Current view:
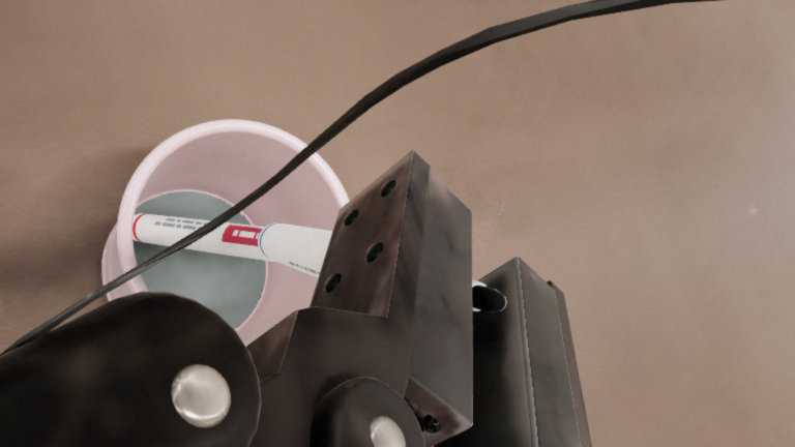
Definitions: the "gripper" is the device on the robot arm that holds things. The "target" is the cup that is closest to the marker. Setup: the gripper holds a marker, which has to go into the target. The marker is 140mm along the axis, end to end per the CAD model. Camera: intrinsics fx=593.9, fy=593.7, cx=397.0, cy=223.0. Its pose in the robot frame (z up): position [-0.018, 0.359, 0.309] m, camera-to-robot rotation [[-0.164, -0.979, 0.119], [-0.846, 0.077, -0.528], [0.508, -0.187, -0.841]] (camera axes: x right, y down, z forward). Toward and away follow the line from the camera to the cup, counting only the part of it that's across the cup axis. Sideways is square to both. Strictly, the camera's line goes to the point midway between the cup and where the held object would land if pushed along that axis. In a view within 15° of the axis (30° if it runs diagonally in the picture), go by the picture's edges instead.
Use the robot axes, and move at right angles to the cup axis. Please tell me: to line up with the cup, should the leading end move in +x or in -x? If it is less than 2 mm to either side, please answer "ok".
+x

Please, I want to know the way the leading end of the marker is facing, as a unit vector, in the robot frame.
[0.23, -0.09, -0.97]

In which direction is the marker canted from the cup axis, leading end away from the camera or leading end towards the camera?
away

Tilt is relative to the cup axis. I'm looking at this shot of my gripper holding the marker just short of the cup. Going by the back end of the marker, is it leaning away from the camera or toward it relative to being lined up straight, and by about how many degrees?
Toward the camera, 10°

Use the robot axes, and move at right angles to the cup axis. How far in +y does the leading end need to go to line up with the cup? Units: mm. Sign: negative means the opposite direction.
7.2

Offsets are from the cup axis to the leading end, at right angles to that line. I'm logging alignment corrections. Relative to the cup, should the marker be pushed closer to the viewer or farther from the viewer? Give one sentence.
It should be pushed closer to the viewer.

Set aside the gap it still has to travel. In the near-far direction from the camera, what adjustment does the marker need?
Move it nearer the camera.

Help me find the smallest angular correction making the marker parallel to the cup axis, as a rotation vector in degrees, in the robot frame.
[5, 13, 0]

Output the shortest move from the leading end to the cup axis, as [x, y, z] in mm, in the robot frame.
[3.1, 7.2, 0.0]

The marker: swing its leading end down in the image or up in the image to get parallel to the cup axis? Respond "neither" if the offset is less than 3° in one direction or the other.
down

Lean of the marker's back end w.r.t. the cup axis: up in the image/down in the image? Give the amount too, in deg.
10° down
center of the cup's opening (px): (251, 234)
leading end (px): (272, 240)
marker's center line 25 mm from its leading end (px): (292, 245)
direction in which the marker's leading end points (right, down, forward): [-0.45, -0.05, 0.89]
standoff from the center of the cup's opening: 1.4 mm
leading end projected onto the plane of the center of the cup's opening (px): (271, 240)
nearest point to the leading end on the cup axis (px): (252, 233)
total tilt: 14°
